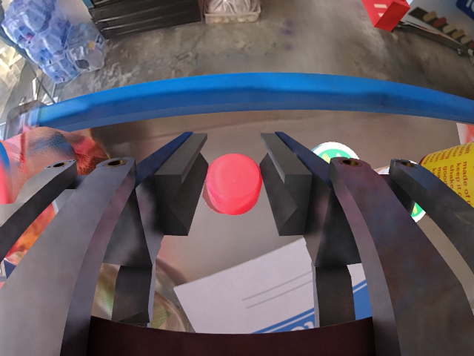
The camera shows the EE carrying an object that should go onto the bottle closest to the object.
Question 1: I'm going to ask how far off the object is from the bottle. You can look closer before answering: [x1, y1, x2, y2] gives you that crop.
[180, 140, 290, 250]
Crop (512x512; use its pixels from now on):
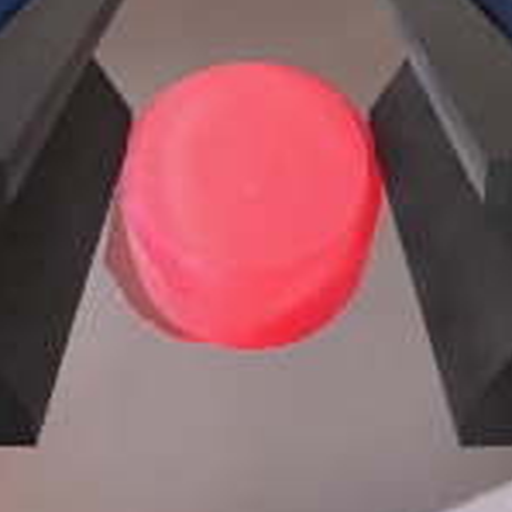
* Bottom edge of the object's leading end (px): x=250, y=351
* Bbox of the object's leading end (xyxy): [132, 134, 368, 351]
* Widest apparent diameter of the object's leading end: 237 px
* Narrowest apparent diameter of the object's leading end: 215 px
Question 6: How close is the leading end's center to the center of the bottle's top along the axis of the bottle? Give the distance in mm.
Hard to tell when looking along the axis: about 5 to 20 mm. A side view would settle it.
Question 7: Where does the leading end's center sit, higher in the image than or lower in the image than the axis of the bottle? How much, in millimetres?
0 mm
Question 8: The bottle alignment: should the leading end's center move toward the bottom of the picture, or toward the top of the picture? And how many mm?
0 mm
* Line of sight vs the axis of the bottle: 4°
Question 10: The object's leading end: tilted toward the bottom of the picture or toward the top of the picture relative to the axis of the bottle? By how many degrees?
22° down
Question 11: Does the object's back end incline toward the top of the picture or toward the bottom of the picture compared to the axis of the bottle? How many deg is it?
22° up
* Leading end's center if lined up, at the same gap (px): x=187, y=238
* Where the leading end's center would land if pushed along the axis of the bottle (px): x=250, y=241
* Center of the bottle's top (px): x=191, y=241
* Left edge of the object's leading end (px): x=132, y=237
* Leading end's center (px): x=250, y=237
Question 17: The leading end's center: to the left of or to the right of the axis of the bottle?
Right
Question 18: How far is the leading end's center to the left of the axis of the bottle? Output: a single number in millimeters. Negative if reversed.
-8
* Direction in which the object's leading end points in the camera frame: [-0.01, 0.47, 0.88]
